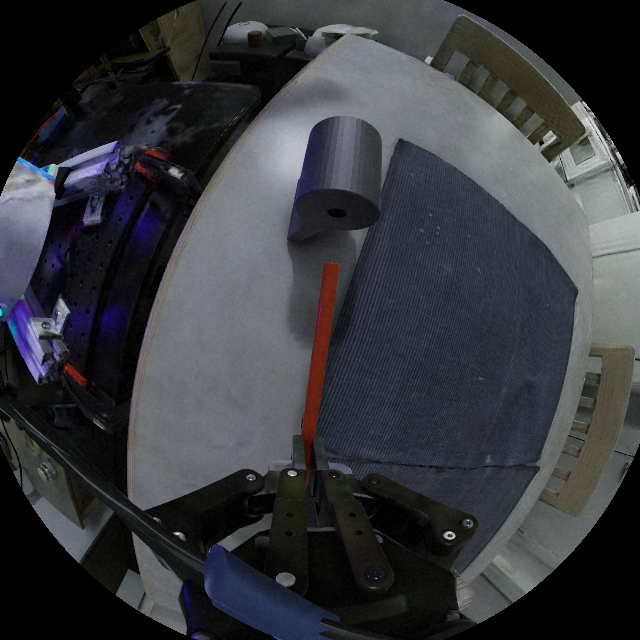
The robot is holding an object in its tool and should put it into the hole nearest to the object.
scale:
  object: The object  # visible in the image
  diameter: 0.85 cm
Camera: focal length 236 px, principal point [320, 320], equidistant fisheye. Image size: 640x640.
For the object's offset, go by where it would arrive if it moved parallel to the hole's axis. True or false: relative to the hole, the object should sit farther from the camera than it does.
True

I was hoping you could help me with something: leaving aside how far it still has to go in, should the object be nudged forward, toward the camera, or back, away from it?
back

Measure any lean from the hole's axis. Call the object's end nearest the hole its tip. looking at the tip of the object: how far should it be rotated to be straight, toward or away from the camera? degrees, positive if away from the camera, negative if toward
+9°

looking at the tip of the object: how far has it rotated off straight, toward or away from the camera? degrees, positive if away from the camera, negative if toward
-9°
